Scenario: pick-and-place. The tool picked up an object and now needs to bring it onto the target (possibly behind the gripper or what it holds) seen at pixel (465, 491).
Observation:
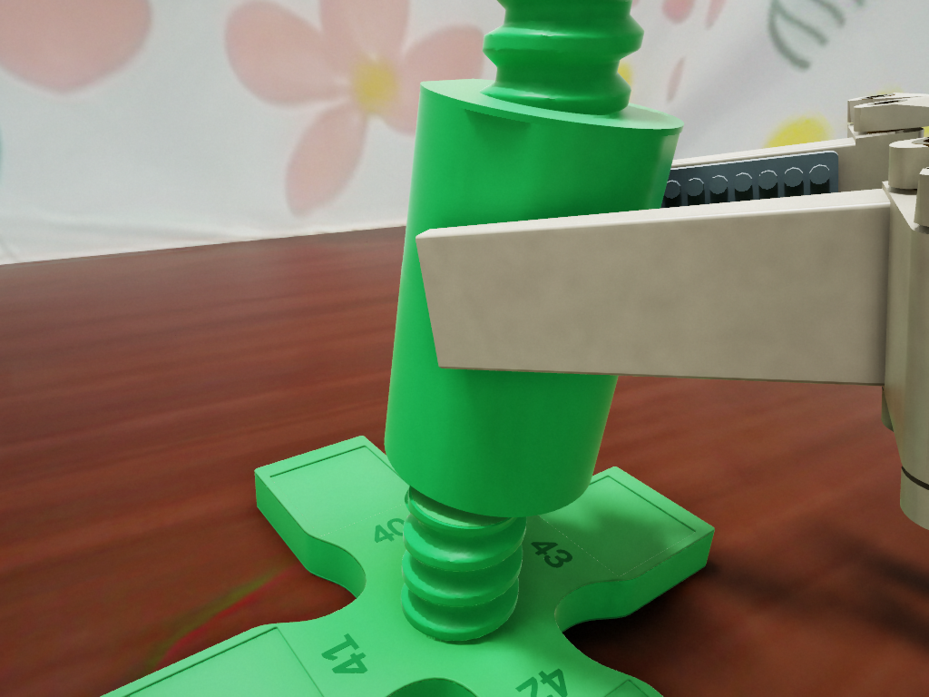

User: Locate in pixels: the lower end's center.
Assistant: [489, 448]
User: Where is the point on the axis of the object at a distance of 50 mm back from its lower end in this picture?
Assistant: [532, 204]
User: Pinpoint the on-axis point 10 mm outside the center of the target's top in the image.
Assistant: [468, 446]
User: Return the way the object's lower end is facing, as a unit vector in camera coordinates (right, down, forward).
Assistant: [-0.13, 0.89, 0.44]
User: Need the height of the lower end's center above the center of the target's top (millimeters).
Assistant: 3 mm
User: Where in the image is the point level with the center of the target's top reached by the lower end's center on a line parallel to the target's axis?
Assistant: [487, 460]
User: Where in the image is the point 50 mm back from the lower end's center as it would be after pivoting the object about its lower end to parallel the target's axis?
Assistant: [510, 199]
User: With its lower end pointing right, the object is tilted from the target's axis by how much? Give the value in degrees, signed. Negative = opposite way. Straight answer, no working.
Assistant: -4
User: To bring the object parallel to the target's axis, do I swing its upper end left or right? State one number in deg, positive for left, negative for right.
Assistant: 4
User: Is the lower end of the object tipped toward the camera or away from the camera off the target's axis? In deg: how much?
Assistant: away, 2 degrees
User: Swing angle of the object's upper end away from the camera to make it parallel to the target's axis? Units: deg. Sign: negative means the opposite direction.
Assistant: 2
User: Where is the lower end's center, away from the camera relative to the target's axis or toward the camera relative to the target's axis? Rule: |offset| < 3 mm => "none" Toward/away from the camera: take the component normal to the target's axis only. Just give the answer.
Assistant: away
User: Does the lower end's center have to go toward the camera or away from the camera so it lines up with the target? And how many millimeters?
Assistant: toward, 11 mm
